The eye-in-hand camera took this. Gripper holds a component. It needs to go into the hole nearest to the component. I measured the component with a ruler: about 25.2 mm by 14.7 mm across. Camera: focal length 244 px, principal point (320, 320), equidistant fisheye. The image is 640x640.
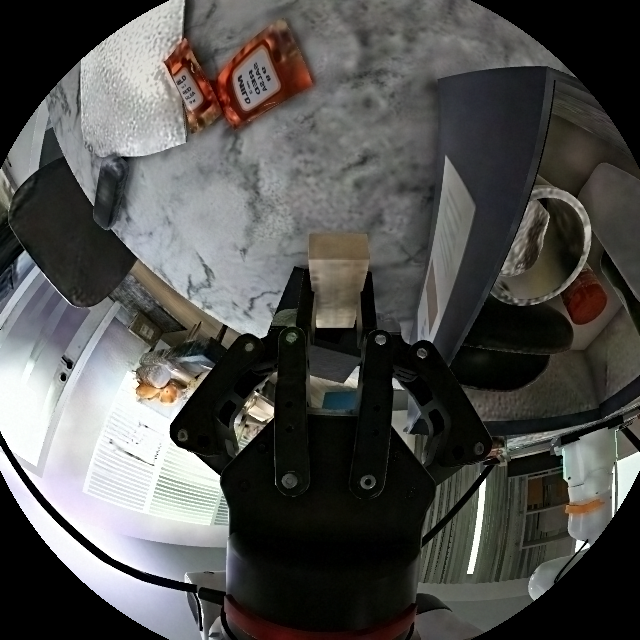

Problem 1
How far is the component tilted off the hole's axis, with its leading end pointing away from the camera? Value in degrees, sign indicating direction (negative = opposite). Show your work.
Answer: Leading end at (334, 317)
50 mm back along its center line: (337, 278)
If it were straight, that would be at (356, 264)
The difference has a component of 16.6 px towards the camera
At about 1.24 px/mm, that's 16.6 / 1.24 = 13.4 mm
Its rear end leans asin(13.4 / 50) = 16° that way, so its leading end points away from the camera
Final answer: 16
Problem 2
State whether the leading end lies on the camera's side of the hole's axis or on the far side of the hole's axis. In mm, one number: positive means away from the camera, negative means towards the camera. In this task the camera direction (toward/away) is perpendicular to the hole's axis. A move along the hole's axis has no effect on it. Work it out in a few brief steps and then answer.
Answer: Leading end at (334, 317), hole at (327, 331)
Gap along the axis ≈ 27.7 mm
Pushed straight in, it lands at (326, 338)
Its miss has a component of 6.5 px towards the camera
Scale that way ≈ 1.05 px/mm
Offset = 6.5 / 1.05 = 6.2 mm
Final answer: -6.2
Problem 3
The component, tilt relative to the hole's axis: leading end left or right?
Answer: Right
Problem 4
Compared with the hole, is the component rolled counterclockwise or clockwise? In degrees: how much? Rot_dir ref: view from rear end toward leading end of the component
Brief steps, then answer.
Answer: Across its leading end, its midline runs from (316, 317) to (353, 317)
Matched to the hole, that would run from (316, 314) to (352, 321)
So it's rolled about 11° counterclockwise
Final answer: Counterclockwise, 11 degrees
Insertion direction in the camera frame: [-0.18, 0.57, 0.80]
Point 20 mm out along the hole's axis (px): (333, 317)
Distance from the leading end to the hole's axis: 6.3 mm
